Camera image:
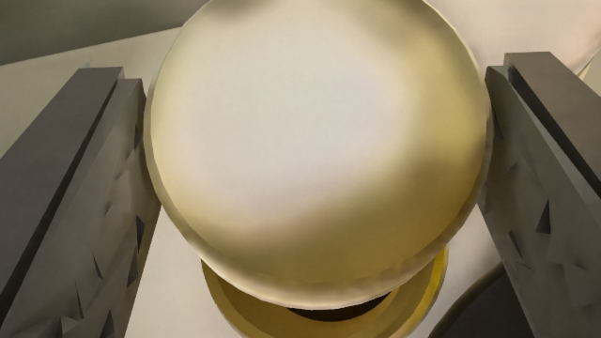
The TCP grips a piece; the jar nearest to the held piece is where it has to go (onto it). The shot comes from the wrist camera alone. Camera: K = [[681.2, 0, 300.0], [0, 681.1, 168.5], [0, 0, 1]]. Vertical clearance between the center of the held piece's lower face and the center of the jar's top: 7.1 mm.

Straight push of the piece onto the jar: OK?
Not yet. Tilt the piece's tail end 8 degrees left and 9 degrees down in the image, pivoting on its leading end. Move the piece 1.7 mm left and 8.7 mm down in the image. Then guide it straight on.
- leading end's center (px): (315, 159)
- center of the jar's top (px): (308, 241)
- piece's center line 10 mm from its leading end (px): (317, 130)
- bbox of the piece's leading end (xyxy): [168, 26, 463, 309]
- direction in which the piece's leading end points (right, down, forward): [0.01, 0.27, 0.96]
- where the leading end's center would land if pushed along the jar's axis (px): (322, 167)
